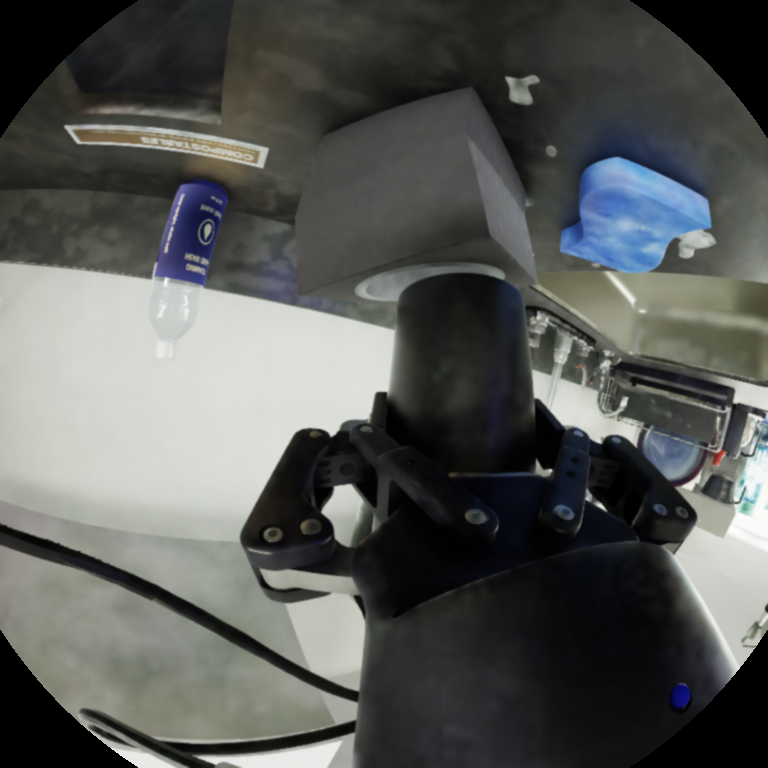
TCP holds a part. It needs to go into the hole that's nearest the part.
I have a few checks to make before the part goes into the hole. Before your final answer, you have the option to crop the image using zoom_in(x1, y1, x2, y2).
zoom_in(320, 140, 670, 490)
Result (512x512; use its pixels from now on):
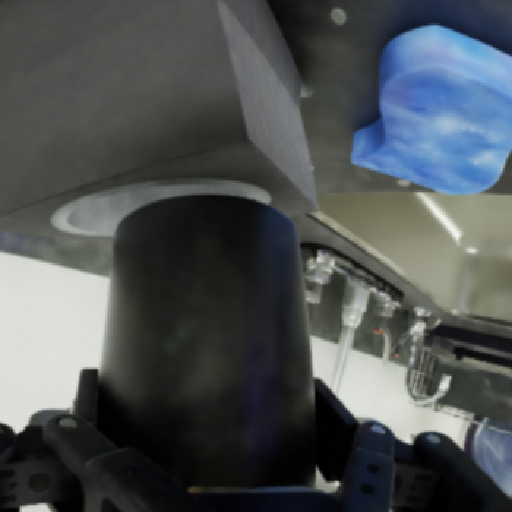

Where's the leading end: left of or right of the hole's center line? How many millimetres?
16 mm right

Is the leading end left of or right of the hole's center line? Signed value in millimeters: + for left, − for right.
-16

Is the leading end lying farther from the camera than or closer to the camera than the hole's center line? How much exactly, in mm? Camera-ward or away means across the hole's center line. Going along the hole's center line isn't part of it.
Hard to tell from this view: probably between 15 mm closer and 4 mm closer. A closer look or another angle would help.

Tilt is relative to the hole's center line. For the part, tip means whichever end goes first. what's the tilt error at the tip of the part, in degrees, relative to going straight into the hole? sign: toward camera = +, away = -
-13.6°

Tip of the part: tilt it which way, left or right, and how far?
5.8° to the left

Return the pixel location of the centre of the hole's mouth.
[161, 212]

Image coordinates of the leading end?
[206, 234]

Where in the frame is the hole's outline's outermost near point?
[152, 187]

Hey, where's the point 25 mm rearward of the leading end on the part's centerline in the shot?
[206, 297]

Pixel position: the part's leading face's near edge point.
[207, 190]

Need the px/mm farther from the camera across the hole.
0.6

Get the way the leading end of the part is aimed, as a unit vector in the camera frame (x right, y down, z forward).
[0.05, -0.99, 0.14]

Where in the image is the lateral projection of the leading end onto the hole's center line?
[164, 241]

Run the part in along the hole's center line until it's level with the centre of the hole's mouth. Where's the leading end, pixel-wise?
[202, 204]
